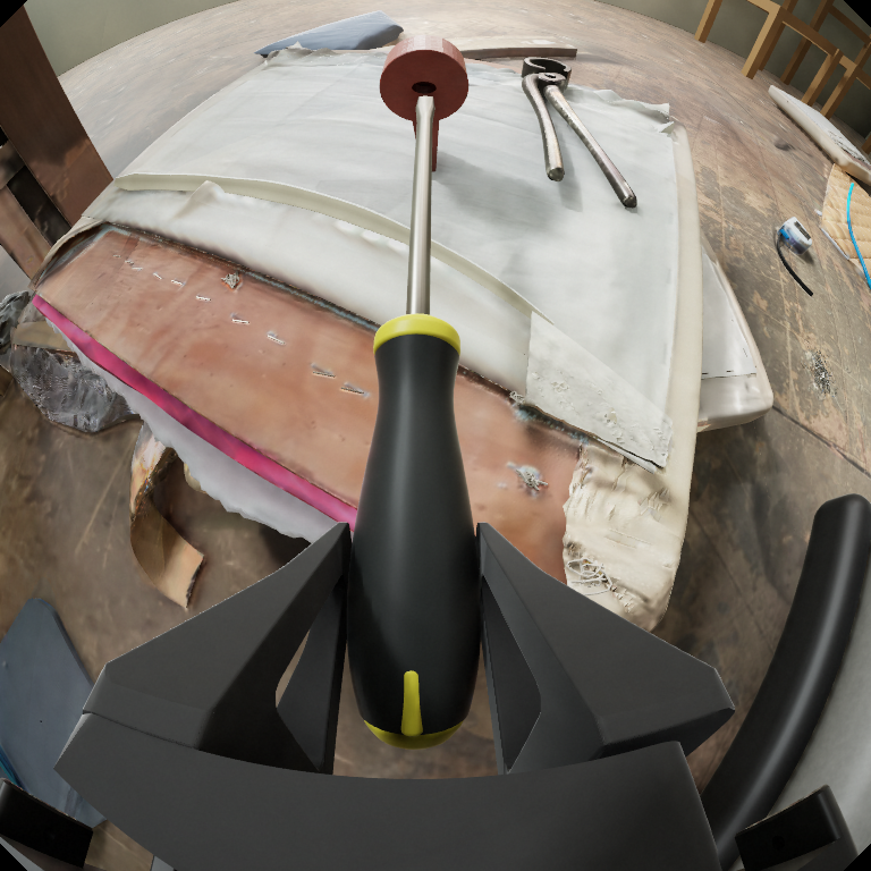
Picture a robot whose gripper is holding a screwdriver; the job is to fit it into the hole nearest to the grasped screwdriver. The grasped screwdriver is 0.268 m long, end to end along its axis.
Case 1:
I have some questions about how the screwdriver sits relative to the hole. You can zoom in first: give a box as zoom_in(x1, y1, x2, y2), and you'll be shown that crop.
zoom_in(370, 30, 490, 150)
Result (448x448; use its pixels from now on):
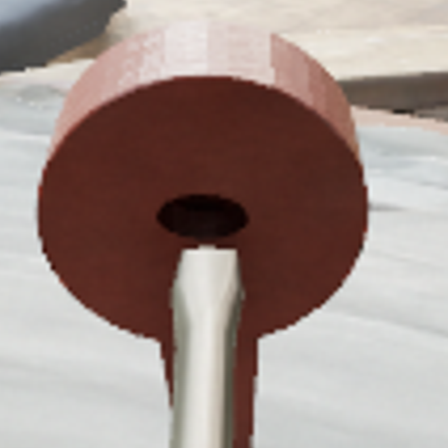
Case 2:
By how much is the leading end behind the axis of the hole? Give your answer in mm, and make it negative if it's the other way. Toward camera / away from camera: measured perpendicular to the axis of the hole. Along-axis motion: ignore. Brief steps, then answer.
Leading end at (209, 251), hole at (202, 216)
Gap along the axis ≈ 17.8 mm
Pushed straight in, it lands at (210, 208)
Its miss has a component of 8.7 px toward the viewer
Scale that way ≈ 5.5 px/mm
Offset = 8.7 / 5.5 = 1.6 mm
Answer: -1.6
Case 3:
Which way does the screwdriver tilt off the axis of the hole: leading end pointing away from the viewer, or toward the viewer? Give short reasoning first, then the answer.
Leading end at (209, 251)
30 mm back along its center line: (205, 347)
If it were straight, that would be at (207, 339)
The difference has a component of 7.5 px away from the viewer
At about 6.35 px/mm, that's 7.5 / 6.35 = 1.2 mm
Its back end leans asin(1.2 / 30) = 2° that way, so its leading end points toward the viewer
Answer: toward
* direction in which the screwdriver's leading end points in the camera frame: [0.00, -0.96, 0.28]
